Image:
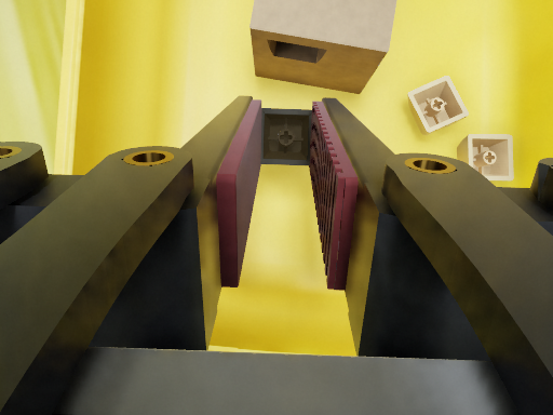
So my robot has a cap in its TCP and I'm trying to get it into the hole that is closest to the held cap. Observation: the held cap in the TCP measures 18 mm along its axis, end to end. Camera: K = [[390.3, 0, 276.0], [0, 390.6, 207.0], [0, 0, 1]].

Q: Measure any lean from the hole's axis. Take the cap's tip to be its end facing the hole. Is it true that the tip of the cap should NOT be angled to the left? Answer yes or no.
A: yes

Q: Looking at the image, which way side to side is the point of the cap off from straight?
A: Left

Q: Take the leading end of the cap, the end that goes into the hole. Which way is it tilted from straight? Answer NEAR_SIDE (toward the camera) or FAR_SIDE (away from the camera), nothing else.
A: NEAR_SIDE

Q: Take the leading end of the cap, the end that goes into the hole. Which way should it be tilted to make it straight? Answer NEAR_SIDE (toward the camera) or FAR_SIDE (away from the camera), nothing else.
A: FAR_SIDE
